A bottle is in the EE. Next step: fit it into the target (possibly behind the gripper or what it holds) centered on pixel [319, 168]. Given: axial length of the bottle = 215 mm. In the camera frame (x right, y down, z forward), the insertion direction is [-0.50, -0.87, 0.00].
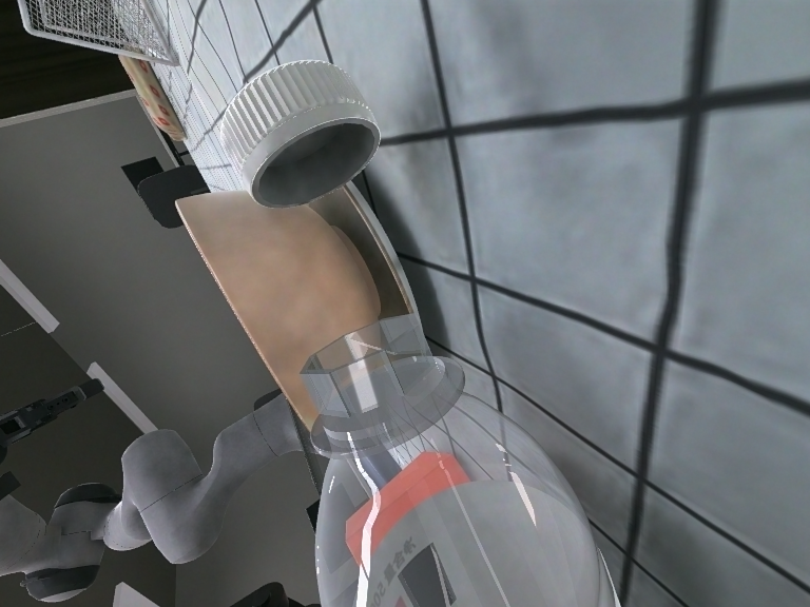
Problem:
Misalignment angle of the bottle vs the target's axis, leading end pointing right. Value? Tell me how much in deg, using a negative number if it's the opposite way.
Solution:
6
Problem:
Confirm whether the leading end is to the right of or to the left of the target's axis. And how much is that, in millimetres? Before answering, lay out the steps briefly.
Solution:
Leading end at (360, 341), target at (319, 168)
Gap along the axis ≈ 34.7 mm
Pushed straight in, it lands at (268, 181)
Its miss has a component of 50.5 px left
Scale that way ≈ 5.12 px/mm
Offset = 50.5 / 5.12 = 9.9 mm
Answer: 9.9 mm left
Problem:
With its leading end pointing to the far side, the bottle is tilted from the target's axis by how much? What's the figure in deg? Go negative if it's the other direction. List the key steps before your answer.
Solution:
Leading end at (360, 341)
50 mm back along its center line: (453, 547)
If it were straight, that would be at (493, 572)
The difference has a component of 37.0 px to the far side
At about 3.67 px/mm, that's 37.0 / 3.67 = 10.1 mm
Its back end leans asin(10.1 / 50) = 12° that way, so its leading end points to the near side
Answer: -12
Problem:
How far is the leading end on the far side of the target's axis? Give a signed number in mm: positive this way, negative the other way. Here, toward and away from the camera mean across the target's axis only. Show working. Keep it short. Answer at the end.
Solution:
Leading end at (360, 341), target at (319, 168)
Gap along the axis ≈ 34.7 mm
Pushed straight in, it lands at (268, 181)
Its miss has a component of 12.0 px to the near side
Scale that way ≈ 2.44 px/mm
Offset = 12.0 / 2.44 = 4.9 mm
Answer: -4.9
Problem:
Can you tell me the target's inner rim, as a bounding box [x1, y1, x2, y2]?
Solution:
[259, 123, 374, 205]
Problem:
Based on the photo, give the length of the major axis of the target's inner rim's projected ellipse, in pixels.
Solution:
128
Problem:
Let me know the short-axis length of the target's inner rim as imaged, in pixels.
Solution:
60
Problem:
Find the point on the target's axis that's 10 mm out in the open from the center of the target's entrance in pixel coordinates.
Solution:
(343, 211)
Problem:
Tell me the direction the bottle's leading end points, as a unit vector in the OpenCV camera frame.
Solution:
[-0.37, -0.91, -0.19]
